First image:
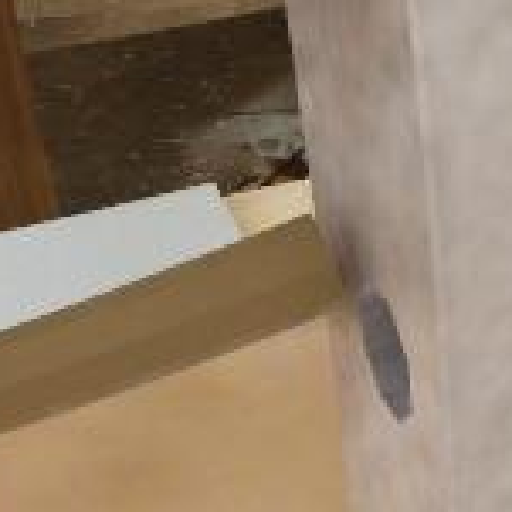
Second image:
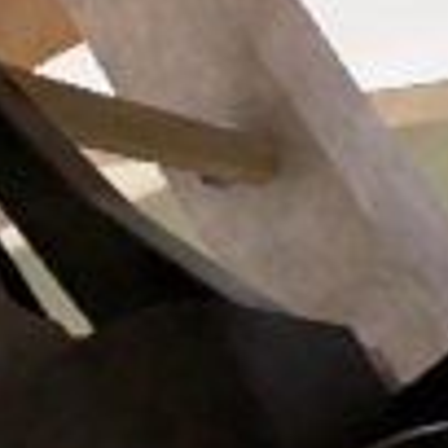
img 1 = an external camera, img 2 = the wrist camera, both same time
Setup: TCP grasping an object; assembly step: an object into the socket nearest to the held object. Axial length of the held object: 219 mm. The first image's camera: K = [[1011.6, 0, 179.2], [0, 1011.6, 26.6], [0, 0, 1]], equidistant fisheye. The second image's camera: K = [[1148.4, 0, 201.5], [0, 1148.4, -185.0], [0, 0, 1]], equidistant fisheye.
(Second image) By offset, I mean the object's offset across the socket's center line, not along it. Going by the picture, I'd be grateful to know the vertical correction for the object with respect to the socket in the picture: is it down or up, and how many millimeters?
Up, 2.4 mm
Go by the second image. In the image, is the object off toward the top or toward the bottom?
Bottom
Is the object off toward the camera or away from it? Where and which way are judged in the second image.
toward
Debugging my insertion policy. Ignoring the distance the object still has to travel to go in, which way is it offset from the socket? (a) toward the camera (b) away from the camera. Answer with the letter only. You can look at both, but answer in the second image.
a
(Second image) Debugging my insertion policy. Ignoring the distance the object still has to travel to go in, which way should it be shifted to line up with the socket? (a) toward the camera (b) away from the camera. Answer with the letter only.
b
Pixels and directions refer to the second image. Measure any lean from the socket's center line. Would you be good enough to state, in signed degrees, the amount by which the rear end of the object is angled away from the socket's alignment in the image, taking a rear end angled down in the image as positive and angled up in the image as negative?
-13°
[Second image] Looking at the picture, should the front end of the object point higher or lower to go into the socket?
higher
